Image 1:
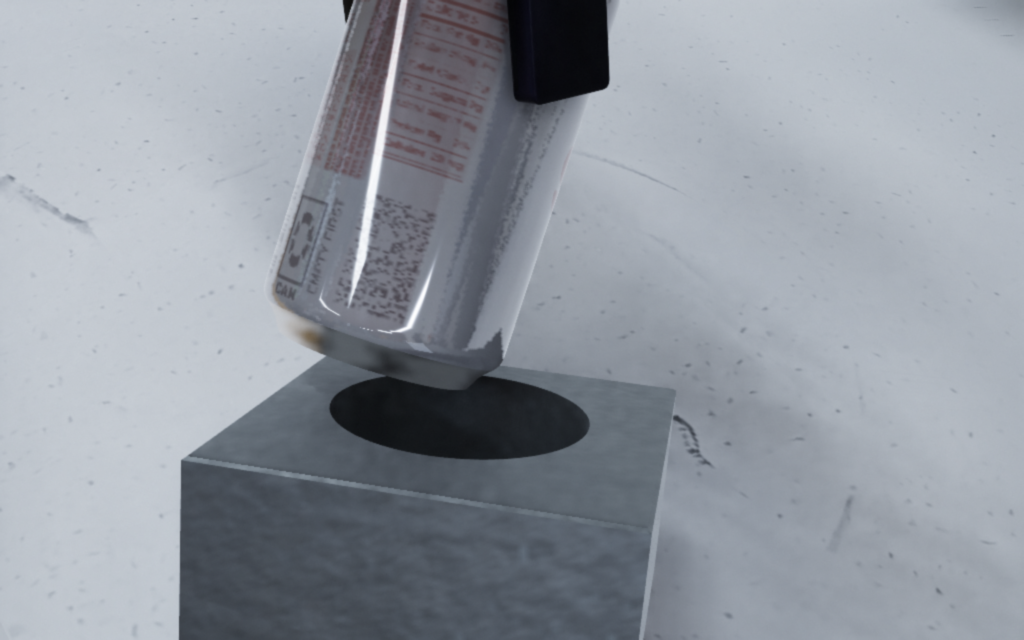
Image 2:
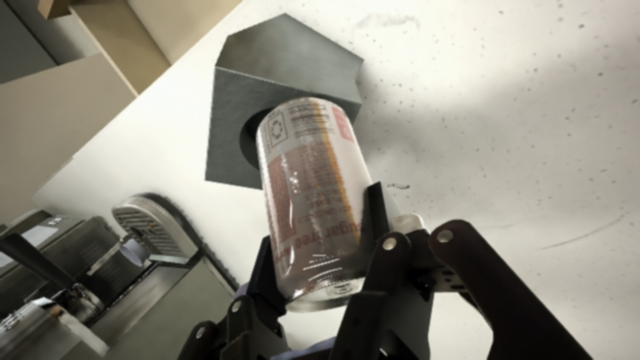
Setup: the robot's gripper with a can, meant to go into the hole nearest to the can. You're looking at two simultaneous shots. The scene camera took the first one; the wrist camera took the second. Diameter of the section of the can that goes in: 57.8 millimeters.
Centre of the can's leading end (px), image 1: (373, 359)
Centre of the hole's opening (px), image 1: (460, 411)
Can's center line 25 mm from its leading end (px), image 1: (406, 257)
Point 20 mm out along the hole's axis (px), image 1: (467, 326)
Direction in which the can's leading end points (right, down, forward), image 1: [-0.31, 0.95, 0.05]
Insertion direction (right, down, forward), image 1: [-0.08, 0.97, 0.24]
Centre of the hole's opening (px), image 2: (283, 144)
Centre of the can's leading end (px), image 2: (301, 125)
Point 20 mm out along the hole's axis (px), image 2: (282, 163)
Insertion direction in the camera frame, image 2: [-0.07, -0.68, 0.73]
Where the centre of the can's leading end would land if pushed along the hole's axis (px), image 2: (300, 118)
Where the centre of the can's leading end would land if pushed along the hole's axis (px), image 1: (371, 389)

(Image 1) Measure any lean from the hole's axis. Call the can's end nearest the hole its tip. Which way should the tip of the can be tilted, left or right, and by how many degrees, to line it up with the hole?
Right, 14 degrees

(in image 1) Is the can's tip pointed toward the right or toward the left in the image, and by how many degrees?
Toward the left, 14°

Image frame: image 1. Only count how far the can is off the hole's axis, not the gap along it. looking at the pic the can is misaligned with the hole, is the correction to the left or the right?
to the right

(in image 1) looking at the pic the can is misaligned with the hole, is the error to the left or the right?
to the left

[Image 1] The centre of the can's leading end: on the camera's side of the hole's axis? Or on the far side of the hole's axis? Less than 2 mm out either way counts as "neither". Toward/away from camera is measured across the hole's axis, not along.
Far side

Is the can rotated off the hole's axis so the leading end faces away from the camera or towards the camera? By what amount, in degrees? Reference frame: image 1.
10° towards

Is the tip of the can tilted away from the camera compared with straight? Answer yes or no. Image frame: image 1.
no
